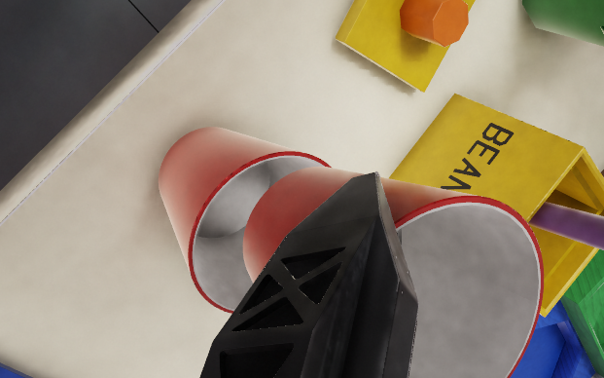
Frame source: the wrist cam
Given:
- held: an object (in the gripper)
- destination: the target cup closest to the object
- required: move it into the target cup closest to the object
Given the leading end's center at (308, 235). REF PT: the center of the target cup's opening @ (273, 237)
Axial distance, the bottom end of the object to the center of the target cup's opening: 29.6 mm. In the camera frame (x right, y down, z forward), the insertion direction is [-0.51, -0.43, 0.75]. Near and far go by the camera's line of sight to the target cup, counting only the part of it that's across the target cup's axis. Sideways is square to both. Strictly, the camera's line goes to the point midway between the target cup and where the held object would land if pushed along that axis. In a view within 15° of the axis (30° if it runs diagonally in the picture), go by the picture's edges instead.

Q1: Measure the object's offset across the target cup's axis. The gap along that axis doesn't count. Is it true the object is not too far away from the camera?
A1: Yes
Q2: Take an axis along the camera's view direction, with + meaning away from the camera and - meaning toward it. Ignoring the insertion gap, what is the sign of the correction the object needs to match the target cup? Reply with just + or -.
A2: +
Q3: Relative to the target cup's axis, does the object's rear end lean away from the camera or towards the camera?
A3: towards
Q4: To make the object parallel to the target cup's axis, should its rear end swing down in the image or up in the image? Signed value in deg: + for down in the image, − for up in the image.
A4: 1.5
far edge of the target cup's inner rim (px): (319, 277)
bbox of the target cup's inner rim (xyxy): [194, 157, 344, 310]
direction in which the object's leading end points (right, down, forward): [-0.46, -0.35, 0.81]
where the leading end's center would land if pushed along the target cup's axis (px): (253, 188)
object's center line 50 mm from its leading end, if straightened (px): (444, 351)
